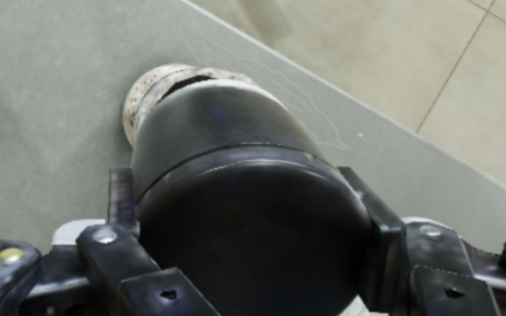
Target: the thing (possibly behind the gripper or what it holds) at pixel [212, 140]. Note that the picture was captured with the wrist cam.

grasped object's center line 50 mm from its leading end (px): [245, 265]
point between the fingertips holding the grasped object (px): [224, 194]
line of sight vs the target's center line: 10°
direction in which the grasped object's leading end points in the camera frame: [-0.02, -0.45, 0.89]
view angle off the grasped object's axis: 33°
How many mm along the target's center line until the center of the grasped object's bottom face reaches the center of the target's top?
Can't tell exactly when looking along the axis: about 1 to 23 mm. A side view would settle it.
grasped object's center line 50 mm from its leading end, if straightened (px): [247, 177]
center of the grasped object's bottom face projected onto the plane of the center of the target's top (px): [207, 145]
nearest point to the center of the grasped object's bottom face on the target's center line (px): [219, 145]
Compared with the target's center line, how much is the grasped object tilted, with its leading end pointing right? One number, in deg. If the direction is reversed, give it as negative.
-1
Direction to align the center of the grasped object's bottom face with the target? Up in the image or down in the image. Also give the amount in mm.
up, 1.7 mm
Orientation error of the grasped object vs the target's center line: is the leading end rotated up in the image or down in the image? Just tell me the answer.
up
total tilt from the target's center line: 26°
